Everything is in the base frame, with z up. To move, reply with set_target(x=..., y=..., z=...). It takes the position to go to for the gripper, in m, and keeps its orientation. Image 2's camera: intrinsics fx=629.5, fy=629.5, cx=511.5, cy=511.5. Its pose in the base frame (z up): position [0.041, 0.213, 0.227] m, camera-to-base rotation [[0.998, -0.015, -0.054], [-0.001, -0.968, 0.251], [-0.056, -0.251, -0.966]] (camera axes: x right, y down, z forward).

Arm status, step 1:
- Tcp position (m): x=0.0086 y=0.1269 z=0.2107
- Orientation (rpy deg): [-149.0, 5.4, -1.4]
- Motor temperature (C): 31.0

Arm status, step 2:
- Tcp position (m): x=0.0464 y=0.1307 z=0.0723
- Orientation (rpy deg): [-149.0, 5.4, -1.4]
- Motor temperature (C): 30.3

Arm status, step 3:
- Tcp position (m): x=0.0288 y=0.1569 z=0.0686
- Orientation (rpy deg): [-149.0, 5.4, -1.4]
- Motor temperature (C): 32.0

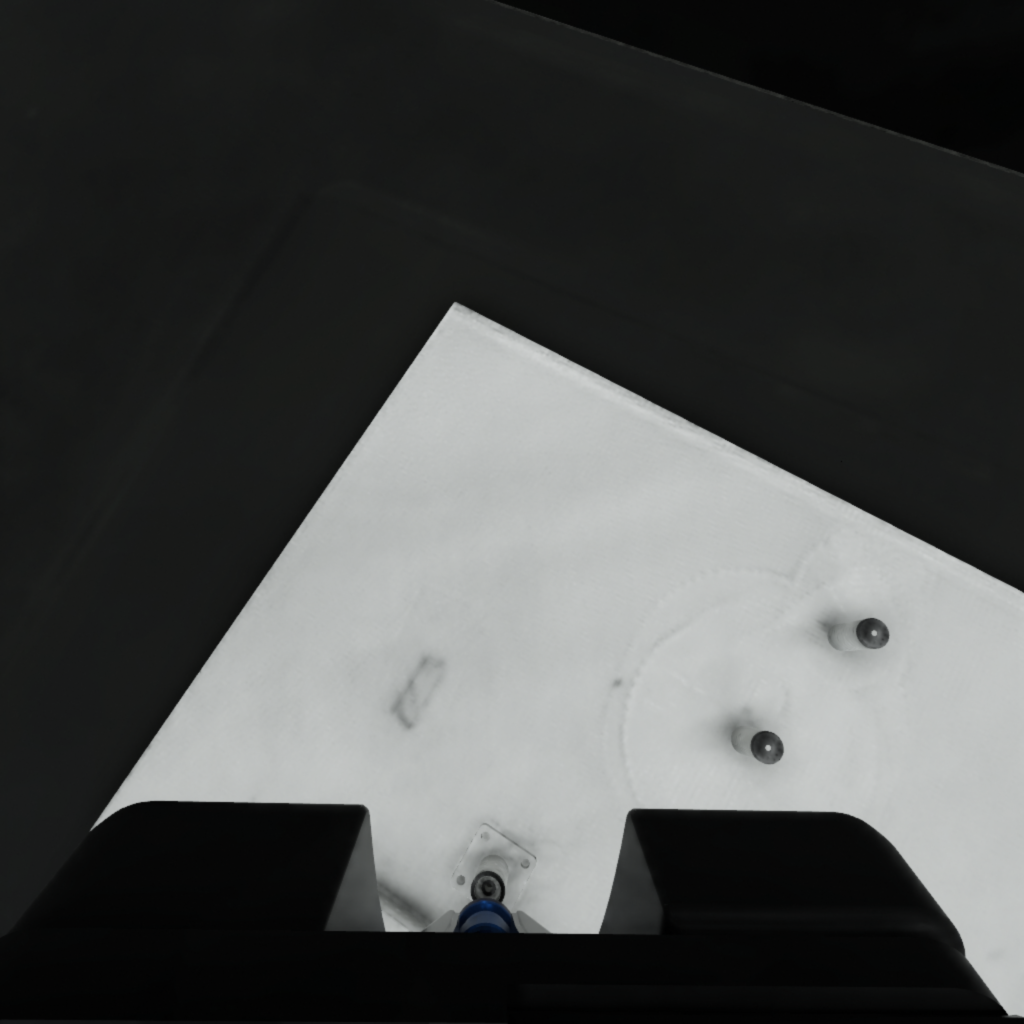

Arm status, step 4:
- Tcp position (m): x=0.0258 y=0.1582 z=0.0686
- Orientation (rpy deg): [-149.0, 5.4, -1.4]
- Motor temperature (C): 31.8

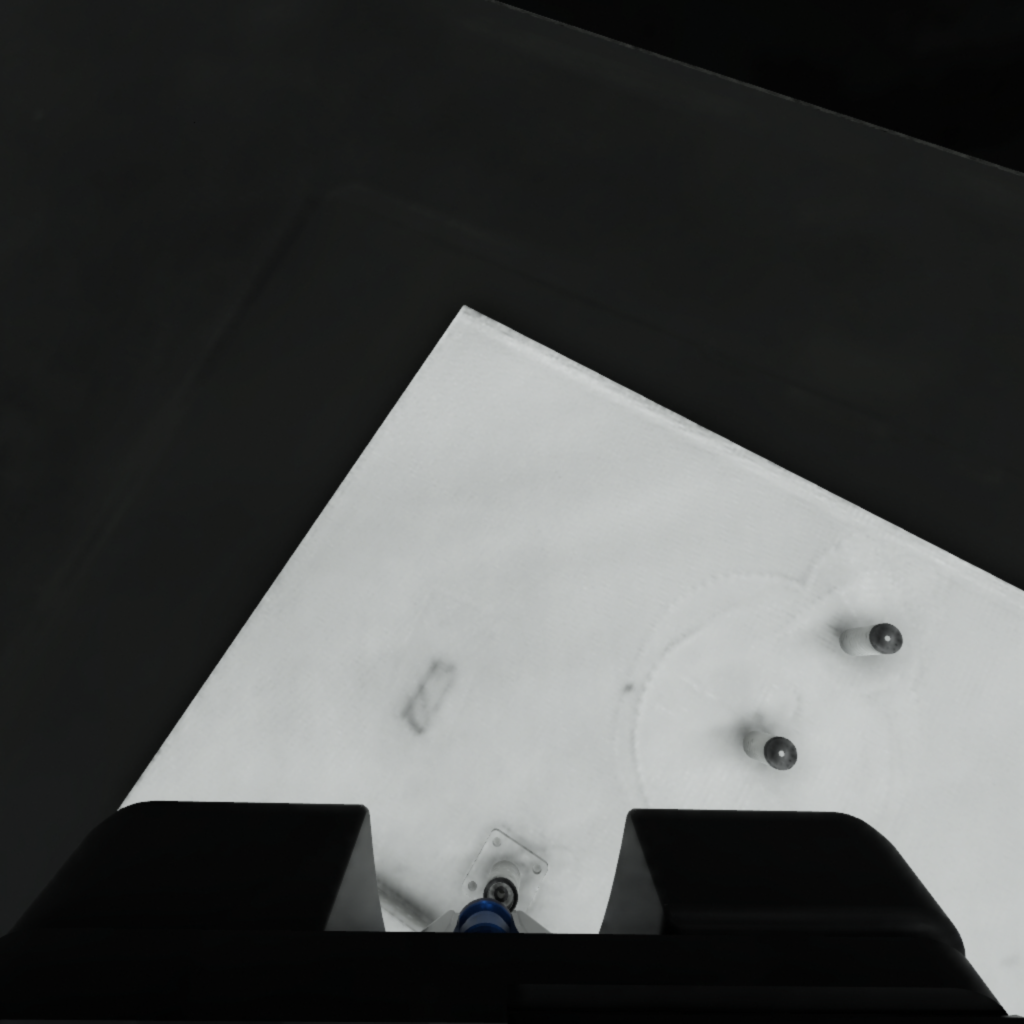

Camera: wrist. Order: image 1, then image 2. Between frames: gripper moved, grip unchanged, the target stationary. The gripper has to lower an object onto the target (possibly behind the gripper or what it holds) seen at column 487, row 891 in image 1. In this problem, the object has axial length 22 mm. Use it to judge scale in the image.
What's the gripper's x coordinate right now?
0.0258
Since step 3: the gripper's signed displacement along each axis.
x=-0.0030 y=0.0013 z=0.0000
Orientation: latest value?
[-149.0, 5.4, -1.4]
